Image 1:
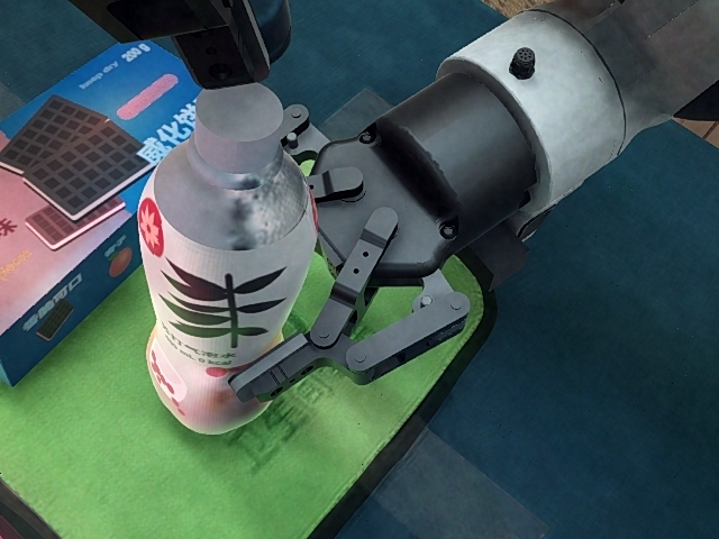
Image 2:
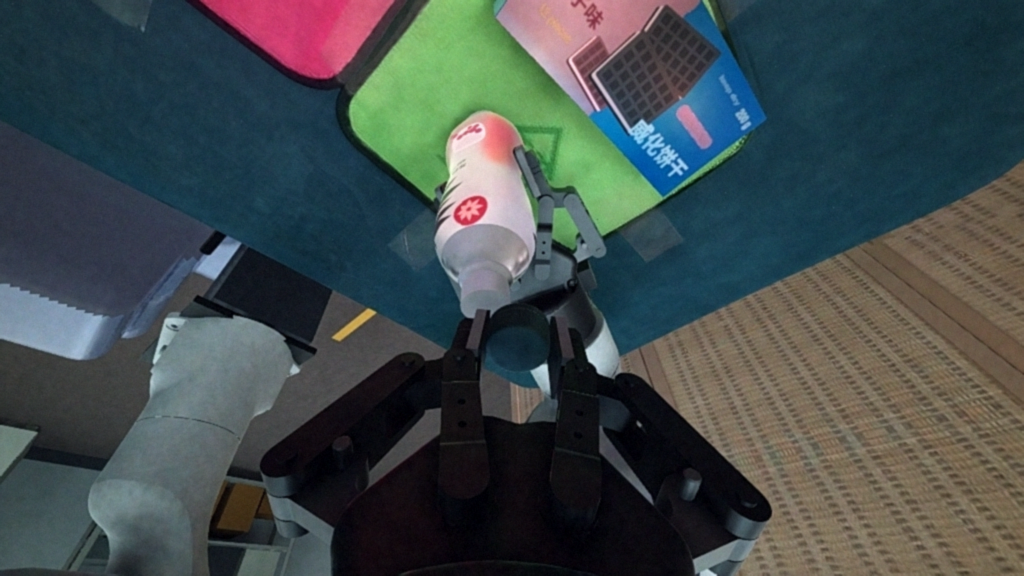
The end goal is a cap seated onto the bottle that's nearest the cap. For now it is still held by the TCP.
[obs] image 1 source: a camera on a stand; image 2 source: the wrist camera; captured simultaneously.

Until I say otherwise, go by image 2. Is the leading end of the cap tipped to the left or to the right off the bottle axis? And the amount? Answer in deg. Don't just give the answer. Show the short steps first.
Leading end at (518,327)
10 mm back along its center line: (518,340)
If it were straight, that would be at (520,343)
The difference has a component of 1.8 px to the left
At about 2.02 px/mm, that's 1.8 / 2.02 = 0.9 mm
Its back end leans asin(0.9 / 10) = 5° that way, so its leading end points to the right
So: 5° right
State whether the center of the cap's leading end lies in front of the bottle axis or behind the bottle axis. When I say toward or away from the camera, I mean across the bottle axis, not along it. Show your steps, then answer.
Image 2: leading end at (518,327), bottle at (485,307)
Image 1: leading end at (240,34), bottle at (239,108)
Let g be the gap along the axis, d the offset away from image 2's camera, and s the offset to the right in image 2
s ≈ 17.2 mm
In image 2 it looks 10.7 mm out along the axis: 0.76 g + 0.65 d - 0.04 s = 10.7
In image 1 it looks -2.2 mm across the axis (right is positive): 0.98 d - 0.18 s = -2.2
Solving: g = 14.2 mm, d = 0.9 mm
So: Behind
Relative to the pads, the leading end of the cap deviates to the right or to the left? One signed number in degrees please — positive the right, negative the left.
0
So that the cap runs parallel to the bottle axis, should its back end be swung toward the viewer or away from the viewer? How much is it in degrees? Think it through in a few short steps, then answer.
If it were straight, the cap would be seen about 53° from end-on
It's seen about 39° from end-on
Its back end leans 53 - 39 = 14° toward the viewer, so its leading end points away from the viewer
So: 14° away
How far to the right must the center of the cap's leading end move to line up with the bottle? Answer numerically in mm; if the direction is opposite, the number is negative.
-17.2
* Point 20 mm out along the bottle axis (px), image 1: (245,58)
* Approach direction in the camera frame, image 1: [-0.21, 0.54, 0.81]
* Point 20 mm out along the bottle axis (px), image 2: (485,337)
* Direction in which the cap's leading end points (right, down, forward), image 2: [0.04, -0.54, 0.84]
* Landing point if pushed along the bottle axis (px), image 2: (517,307)
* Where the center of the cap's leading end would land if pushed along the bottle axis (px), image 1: (237,69)
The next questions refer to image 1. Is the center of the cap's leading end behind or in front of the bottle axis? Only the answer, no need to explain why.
Behind
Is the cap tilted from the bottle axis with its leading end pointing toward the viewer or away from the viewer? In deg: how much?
8° away
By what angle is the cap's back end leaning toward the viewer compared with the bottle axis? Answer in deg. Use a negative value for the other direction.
8
